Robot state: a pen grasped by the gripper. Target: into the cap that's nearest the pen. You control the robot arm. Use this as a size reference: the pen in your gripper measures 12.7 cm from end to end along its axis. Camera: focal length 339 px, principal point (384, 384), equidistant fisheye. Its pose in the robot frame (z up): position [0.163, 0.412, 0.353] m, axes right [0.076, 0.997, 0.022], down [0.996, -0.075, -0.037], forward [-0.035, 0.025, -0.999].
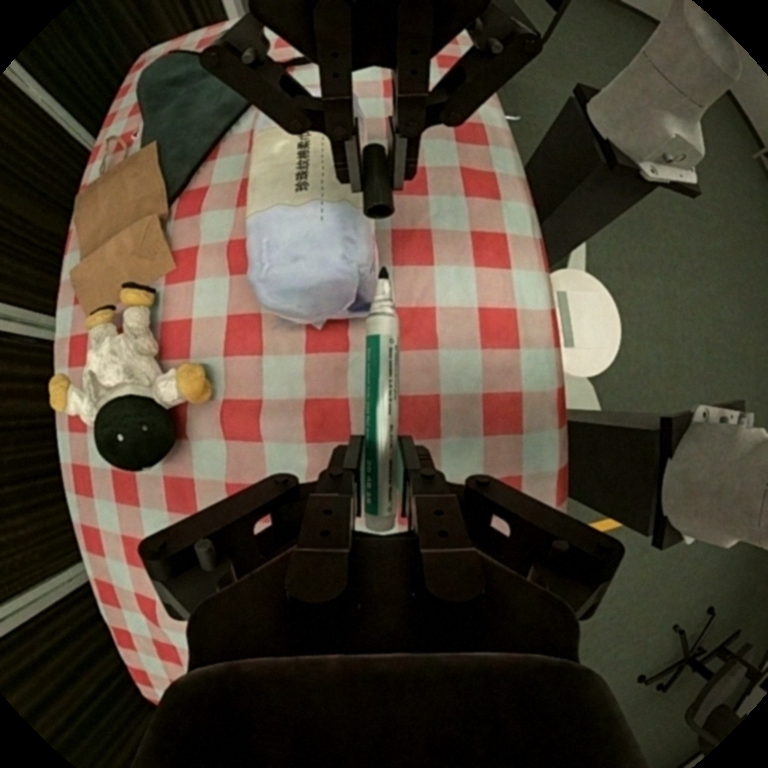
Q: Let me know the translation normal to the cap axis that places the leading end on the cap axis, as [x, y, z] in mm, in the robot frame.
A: [0.0, -0.1, 3.0]

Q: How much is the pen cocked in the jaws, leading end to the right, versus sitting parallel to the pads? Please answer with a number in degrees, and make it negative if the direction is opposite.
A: 0

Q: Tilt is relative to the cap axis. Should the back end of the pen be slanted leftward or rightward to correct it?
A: It should be slanted rightward.

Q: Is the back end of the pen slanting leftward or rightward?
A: It slants leftward.

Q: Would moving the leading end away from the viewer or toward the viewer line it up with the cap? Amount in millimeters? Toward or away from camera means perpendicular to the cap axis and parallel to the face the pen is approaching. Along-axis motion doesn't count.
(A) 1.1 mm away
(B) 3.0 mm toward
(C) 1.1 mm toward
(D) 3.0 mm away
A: B

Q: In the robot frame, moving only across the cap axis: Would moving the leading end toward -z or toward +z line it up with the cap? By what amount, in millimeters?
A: 3.0 mm +z

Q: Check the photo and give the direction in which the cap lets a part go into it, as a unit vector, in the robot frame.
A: [-1.00, 0.00, 0.00]

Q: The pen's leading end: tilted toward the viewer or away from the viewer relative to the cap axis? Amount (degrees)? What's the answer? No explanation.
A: 0°

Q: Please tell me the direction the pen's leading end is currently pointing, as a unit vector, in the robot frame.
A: [-1.00, 0.09, 0.00]

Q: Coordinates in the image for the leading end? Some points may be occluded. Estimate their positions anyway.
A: (383, 266)

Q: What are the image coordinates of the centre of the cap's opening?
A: (379, 211)

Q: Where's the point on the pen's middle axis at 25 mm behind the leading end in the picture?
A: (383, 315)

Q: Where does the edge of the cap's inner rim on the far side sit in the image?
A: (379, 217)

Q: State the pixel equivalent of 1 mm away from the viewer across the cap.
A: 1.0

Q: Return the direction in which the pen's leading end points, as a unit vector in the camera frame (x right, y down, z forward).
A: [0.01, -1.00, 0.03]

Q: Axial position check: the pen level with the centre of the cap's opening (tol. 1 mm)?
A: no

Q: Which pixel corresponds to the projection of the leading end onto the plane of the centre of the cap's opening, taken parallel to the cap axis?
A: (379, 214)

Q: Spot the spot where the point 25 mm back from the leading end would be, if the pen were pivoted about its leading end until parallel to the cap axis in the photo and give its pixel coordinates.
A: (387, 315)
